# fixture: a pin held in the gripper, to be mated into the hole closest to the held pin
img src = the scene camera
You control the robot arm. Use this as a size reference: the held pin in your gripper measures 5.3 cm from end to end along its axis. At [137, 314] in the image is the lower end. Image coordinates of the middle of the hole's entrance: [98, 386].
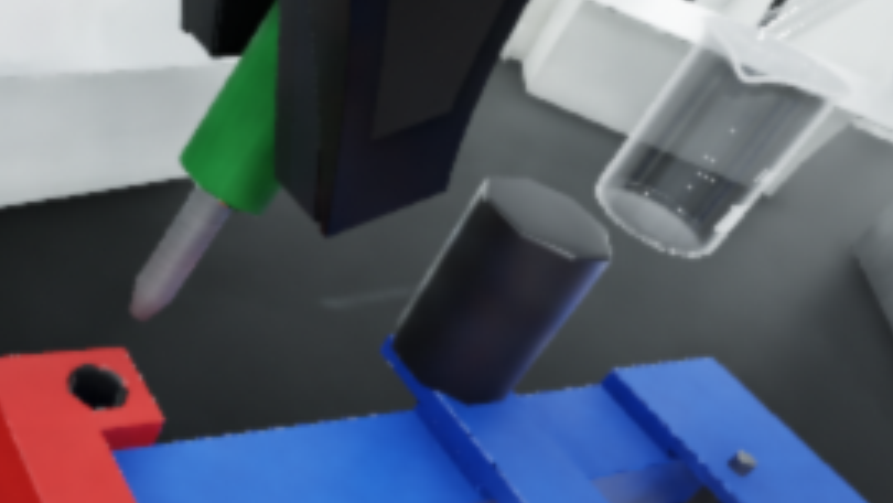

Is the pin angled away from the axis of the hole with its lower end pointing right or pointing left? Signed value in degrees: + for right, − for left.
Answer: -10.5
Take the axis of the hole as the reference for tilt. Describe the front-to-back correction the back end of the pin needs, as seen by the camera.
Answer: Leaning toward the camera
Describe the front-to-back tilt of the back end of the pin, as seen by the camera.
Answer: Leaning away from the camera
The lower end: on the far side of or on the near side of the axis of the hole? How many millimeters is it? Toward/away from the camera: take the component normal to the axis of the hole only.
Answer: 8.9 mm to the far side
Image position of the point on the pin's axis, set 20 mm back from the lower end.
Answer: [206, 209]
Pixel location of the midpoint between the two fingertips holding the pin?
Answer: [299, 109]
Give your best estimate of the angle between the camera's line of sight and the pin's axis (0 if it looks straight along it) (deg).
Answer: 63.8
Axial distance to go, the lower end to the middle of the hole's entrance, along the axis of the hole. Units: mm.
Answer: 8.4 mm
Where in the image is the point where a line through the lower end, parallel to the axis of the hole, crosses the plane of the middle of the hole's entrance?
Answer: [121, 354]
